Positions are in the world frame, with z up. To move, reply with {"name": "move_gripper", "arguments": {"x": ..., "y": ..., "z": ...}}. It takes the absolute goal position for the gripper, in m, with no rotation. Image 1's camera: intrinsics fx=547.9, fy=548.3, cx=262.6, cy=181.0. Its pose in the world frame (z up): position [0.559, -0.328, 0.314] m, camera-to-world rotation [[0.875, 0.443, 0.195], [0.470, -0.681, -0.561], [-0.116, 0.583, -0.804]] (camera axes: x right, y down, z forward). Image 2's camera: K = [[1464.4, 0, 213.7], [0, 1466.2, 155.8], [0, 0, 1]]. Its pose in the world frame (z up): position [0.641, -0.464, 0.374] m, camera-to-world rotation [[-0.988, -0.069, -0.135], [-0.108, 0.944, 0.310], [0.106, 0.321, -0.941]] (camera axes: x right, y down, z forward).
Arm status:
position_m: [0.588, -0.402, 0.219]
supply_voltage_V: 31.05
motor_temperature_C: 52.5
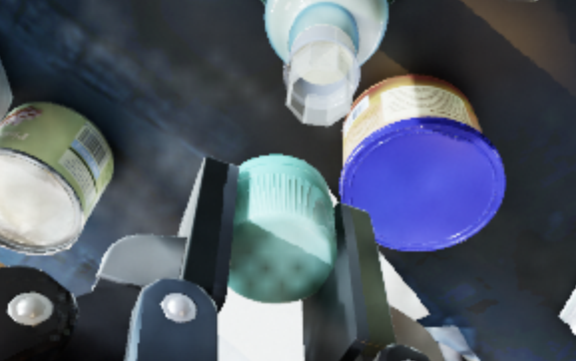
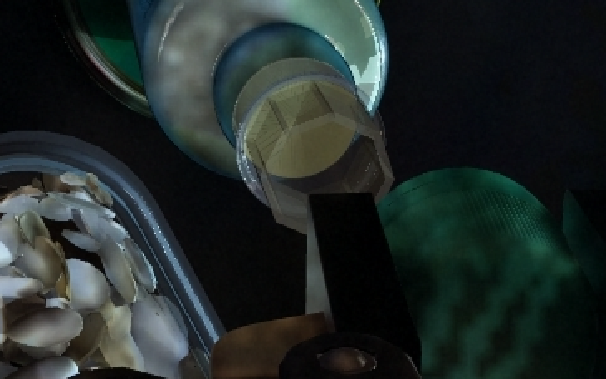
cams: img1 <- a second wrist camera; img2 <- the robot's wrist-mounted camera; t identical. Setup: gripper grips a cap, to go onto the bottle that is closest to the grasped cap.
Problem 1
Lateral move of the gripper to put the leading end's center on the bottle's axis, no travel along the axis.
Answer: {"name": "move_gripper", "arguments": {"x": 0.594, "y": -0.396, "z": 0.219}}
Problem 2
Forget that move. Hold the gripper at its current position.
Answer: {"name": "move_gripper", "arguments": {"x": 0.588, "y": -0.402, "z": 0.219}}
